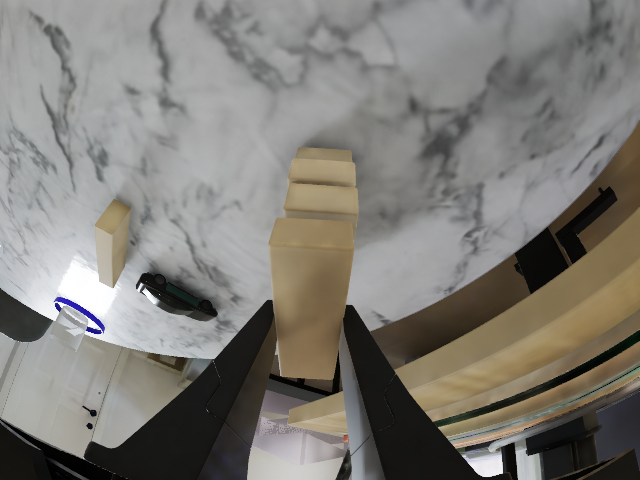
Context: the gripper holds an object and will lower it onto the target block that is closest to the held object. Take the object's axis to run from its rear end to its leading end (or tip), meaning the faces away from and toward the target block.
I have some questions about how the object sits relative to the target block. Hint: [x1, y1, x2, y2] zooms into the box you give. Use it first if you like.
[160, 90, 450, 380]
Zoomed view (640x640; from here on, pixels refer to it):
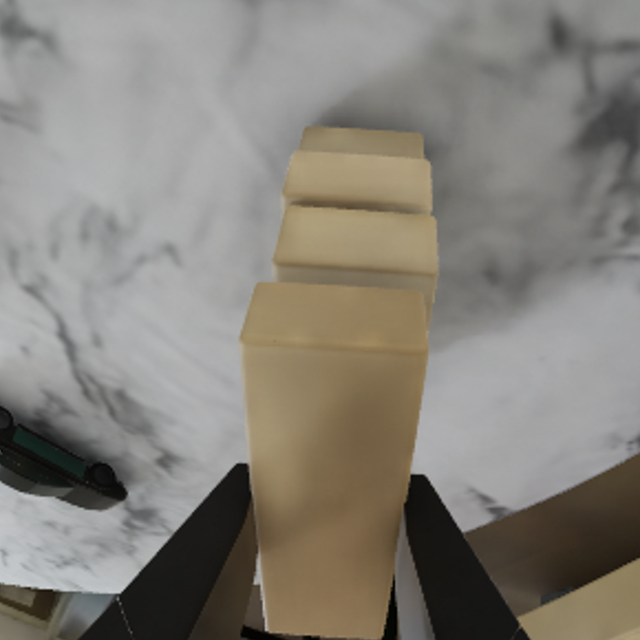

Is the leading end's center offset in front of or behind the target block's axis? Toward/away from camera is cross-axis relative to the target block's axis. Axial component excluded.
in front

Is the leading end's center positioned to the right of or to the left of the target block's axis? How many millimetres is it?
left, 2 mm

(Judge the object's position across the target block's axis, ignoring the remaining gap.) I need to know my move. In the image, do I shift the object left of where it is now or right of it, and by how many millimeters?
Right of it, 2 mm

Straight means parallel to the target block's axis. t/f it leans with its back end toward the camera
true

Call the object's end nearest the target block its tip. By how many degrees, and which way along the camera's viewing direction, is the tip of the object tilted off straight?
11° away from the camera

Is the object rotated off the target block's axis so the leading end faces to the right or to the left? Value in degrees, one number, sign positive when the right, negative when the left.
-1

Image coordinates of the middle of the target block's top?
(347, 416)

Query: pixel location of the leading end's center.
(332, 465)

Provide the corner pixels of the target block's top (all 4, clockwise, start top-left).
(268, 261), (441, 273), (397, 512), (288, 504)

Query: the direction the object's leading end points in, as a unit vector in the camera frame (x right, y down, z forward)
[0.03, -0.58, 0.82]

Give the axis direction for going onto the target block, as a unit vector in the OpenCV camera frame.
[0.07, -0.72, 0.69]

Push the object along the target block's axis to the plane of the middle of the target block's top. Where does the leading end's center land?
(338, 406)
